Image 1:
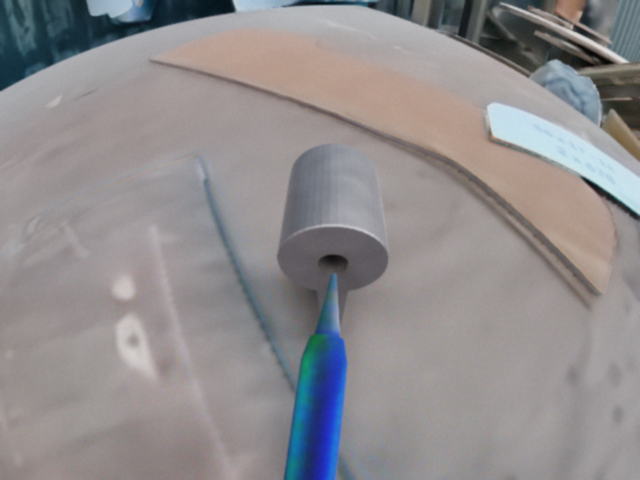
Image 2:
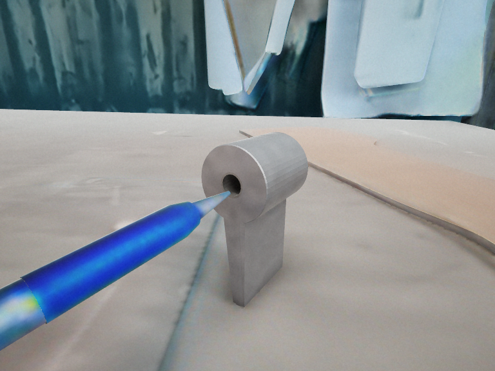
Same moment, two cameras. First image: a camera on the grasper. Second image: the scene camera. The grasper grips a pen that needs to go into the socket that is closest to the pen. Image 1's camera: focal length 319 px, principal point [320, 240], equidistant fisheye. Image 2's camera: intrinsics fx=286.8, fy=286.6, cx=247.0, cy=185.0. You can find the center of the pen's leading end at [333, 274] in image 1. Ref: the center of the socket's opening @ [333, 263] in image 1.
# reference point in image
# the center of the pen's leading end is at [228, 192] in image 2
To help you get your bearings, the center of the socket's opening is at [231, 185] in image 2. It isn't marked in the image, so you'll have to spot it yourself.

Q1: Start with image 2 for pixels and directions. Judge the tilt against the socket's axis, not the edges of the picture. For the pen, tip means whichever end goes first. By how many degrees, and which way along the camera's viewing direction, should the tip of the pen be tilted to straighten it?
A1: 7° away from the camera

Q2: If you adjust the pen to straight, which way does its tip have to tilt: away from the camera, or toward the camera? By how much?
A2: Away from the camera, 7 degrees
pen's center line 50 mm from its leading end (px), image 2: [93, 267]
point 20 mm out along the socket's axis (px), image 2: [193, 202]
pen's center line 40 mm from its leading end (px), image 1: [316, 425]
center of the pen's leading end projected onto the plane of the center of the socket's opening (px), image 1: [333, 268]
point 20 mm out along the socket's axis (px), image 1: [331, 331]

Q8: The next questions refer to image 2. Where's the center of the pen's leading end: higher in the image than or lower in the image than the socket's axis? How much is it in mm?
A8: lower, 2.1 mm
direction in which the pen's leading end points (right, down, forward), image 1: [0.11, -0.82, 0.56]

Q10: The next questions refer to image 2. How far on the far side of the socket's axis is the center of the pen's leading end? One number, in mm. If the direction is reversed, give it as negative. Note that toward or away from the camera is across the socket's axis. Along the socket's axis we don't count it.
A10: 0.9

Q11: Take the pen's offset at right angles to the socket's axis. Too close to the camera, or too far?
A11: Too far.
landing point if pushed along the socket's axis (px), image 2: [232, 191]

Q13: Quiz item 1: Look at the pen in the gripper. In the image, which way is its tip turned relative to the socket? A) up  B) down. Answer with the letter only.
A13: A

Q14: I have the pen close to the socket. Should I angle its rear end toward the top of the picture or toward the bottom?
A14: Top

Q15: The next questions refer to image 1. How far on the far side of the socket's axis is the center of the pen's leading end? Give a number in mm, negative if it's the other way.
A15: 2.3

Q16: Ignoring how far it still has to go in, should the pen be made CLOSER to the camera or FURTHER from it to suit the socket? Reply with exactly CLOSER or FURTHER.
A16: CLOSER
